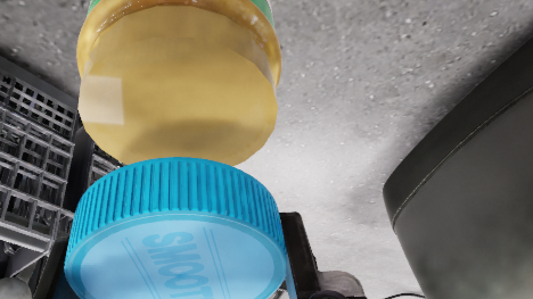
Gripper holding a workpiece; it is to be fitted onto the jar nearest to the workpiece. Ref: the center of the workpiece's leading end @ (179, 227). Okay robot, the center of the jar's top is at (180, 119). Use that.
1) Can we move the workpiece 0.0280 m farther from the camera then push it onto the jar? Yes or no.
No. That move goes the wrong way. Swing the workpiece's tail end 7° farther from the camera, pivoting on its leading end. Shift the workpiece 0.0280 m closer to the camera. Then slide it straight on.
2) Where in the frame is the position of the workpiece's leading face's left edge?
(76, 227)
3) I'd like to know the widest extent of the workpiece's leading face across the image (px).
204
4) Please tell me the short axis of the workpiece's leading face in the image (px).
122
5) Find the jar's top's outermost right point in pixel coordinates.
(276, 124)
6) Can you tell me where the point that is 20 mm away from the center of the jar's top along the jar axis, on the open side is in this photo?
(178, 166)
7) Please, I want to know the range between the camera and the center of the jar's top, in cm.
15.1 cm
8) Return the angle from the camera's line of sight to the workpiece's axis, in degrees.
54
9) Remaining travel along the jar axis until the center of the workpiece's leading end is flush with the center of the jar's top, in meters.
0.0262 m
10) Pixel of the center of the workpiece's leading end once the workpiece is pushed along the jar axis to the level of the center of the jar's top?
(181, 169)
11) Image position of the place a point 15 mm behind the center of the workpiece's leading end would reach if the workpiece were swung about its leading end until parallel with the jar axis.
(178, 266)
